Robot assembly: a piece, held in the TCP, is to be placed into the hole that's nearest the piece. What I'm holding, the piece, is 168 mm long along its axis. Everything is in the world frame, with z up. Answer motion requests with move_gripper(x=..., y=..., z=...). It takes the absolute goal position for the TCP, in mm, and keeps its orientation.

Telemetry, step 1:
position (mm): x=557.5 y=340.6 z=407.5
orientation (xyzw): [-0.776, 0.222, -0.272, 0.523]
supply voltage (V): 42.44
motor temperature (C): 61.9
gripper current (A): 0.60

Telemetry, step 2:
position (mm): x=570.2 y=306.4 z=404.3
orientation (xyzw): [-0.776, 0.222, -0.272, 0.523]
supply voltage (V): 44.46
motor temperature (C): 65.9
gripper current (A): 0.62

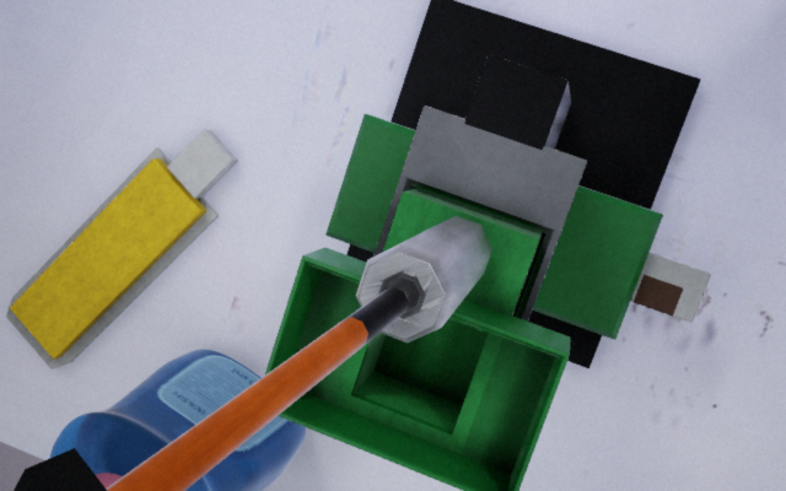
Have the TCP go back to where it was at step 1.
move_gripper(x=557.5, y=340.6, z=407.5)
